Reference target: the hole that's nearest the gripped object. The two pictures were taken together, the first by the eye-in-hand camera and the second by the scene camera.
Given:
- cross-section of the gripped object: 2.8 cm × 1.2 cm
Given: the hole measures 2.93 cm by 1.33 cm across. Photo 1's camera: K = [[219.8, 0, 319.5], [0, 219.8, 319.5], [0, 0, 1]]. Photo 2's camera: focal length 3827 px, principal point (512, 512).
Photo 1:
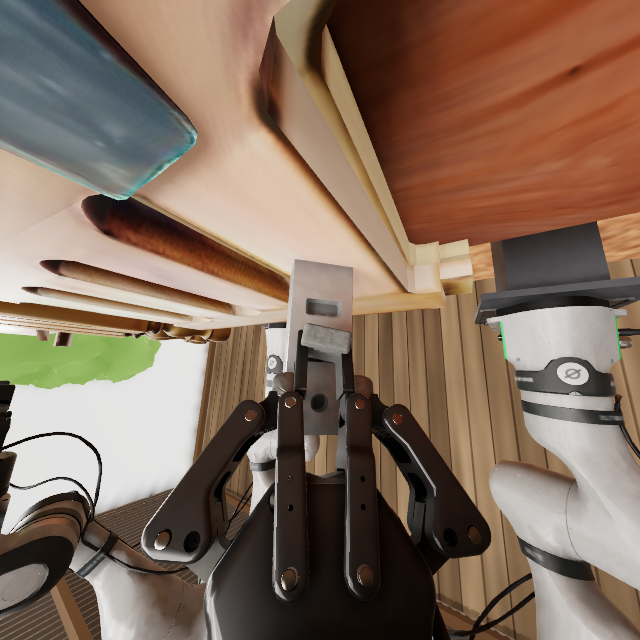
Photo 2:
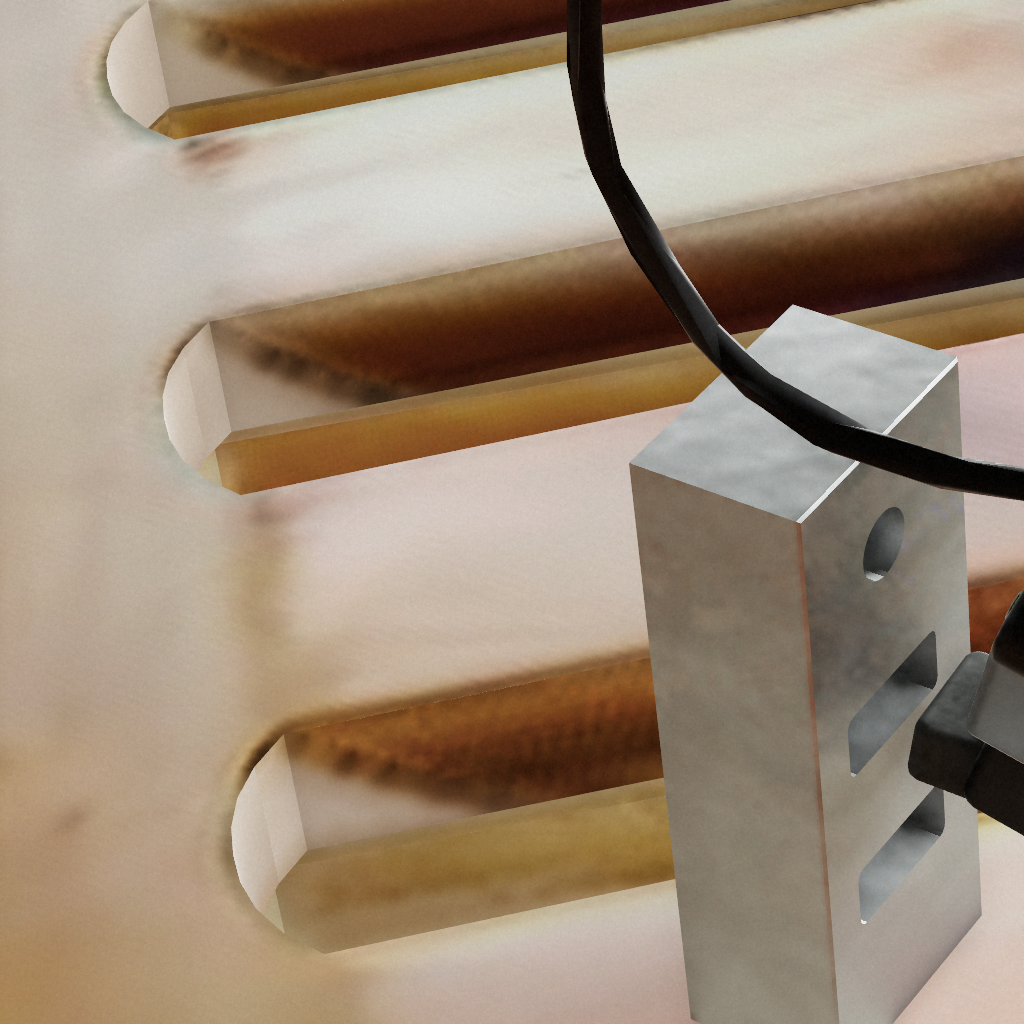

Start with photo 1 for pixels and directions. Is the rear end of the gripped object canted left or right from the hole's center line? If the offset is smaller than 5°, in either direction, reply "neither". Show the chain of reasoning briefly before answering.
Leading end at (320, 351)
30 mm back along its center line: (325, 341)
If it were straight, that would be at (331, 349)
The difference has a component of 6.2 px left
At about 1.6 px/mm, that's 6.2 / 1.6 = 3.9 mm
Its rear end leans asin(3.9 / 30) = 7° that way, so its leading end points right
Answer: Left
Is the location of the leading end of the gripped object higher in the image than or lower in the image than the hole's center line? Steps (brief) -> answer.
Leading end at (320, 351), hole at (321, 353)
Gap along the axis ≈ 7.1 mm
Pushed straight in, it lands at (318, 352)
Its miss has a component of 1.0 px up in the image
Scale that way ≈ 1.32 px/mm
Offset = 1.0 / 1.32 = 0.8 mm
Answer: Higher
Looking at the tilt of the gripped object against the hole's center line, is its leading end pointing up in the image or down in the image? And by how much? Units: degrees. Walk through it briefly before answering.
Leading end at (320, 351)
30 mm back along its center line: (325, 341)
If it were straight, that would be at (331, 349)
The difference has a component of 7.4 px up in the image
At about 1.66 px/mm, that's 7.4 / 1.66 = 4.5 mm
Its rear end leans asin(4.5 / 30) = 9° that way, so its leading end points down in the image
Answer: Down, 9°
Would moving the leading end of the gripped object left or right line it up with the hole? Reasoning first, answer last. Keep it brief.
Leading end at (320, 351), hole at (321, 353)
Gap along the axis ≈ 7.1 mm
Pushed straight in, it lands at (318, 352)
Its miss has a component of 3.4 px left
Scale that way ≈ 1.27 px/mm
Offset = 3.4 / 1.27 = 2.7 mm
Answer: Right
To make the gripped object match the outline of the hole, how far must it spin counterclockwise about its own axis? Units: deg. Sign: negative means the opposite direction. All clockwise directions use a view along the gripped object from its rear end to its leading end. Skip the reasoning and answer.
10
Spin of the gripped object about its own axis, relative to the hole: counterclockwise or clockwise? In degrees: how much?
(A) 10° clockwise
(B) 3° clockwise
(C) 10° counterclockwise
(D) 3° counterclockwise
A
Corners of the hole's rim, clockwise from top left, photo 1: (303, 343), (340, 345), (339, 363), (302, 361)
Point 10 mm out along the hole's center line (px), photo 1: (325, 352)
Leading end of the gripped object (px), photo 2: (936, 710)
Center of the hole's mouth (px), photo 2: (893, 703)
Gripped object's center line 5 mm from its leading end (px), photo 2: (962, 720)
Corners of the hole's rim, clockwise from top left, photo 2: (935, 626), (938, 683), (851, 781), (847, 724)
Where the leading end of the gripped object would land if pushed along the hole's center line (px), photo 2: (901, 697)
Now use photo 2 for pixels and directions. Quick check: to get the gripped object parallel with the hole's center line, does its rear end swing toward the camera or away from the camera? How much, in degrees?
Toward, 11°
